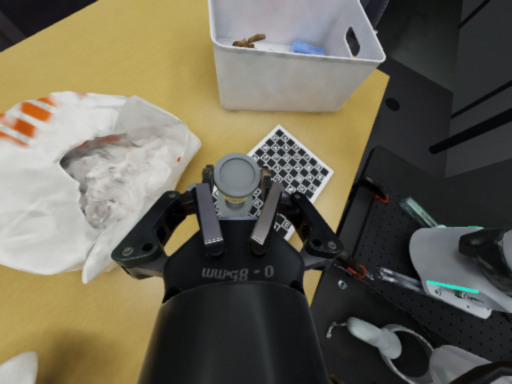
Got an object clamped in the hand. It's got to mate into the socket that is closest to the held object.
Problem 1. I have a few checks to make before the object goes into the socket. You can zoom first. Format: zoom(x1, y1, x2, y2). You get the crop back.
zoom(190, 150, 290, 250)
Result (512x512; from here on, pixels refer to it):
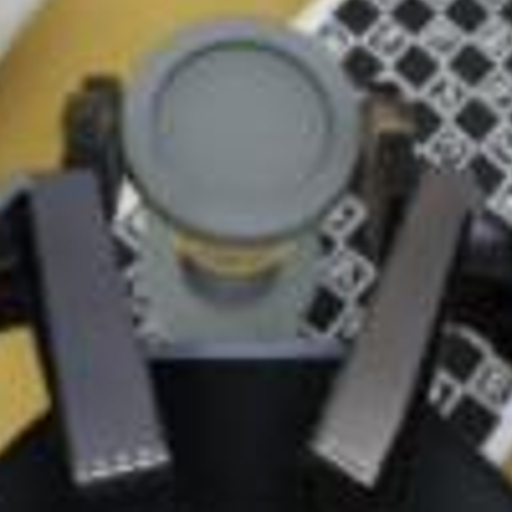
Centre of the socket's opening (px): [231, 257]
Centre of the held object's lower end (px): [235, 207]
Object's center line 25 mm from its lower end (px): [238, 174]
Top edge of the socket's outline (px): [232, 209]
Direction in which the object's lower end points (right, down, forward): [-0.14, 0.30, 0.94]
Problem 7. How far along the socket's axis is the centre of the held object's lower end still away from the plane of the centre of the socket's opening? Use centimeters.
Unclear from nearly end-on: about 8.20 to 11.60 cm. A side view would help.
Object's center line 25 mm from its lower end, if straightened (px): [241, 174]
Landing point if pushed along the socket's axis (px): [222, 291]
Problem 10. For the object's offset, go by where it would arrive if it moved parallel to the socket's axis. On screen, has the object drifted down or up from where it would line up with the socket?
Down
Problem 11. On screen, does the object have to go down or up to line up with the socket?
Up
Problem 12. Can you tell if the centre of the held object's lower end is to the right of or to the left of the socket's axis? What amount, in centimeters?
0.28 cm left
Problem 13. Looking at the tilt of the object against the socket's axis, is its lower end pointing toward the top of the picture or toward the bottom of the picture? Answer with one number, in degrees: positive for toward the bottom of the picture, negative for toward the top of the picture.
0
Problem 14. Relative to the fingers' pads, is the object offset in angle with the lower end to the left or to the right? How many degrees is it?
2 degrees left
